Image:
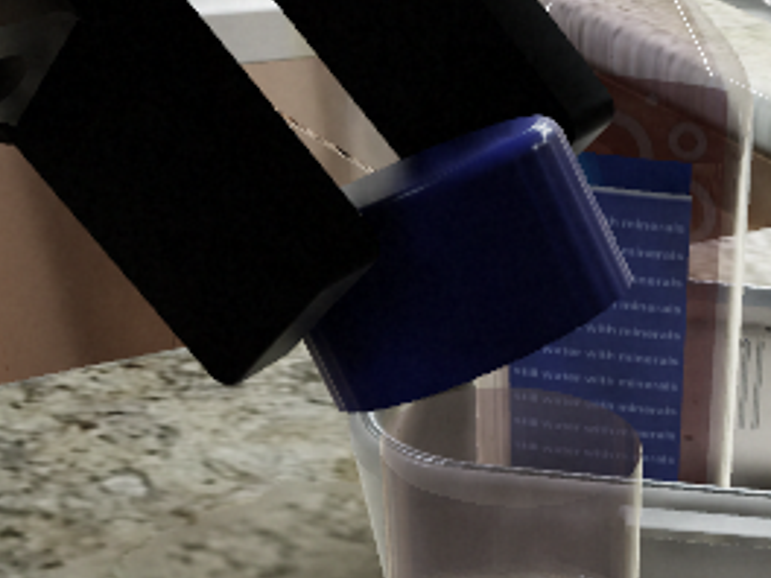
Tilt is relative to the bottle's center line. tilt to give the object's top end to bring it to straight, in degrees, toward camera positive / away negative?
+13°
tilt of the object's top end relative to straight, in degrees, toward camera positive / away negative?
-13°
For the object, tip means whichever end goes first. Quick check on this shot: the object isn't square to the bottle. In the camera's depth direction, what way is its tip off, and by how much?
Toward the camera, 13°
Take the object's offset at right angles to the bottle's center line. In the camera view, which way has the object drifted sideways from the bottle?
To the left
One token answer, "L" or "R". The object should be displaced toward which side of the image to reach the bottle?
R
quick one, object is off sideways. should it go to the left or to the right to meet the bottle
to the right
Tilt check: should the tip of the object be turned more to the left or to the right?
left
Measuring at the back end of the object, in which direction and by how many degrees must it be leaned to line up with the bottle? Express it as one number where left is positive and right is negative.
-25°
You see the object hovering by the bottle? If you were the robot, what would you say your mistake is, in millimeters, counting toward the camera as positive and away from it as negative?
-1 mm
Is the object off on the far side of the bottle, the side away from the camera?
Yes
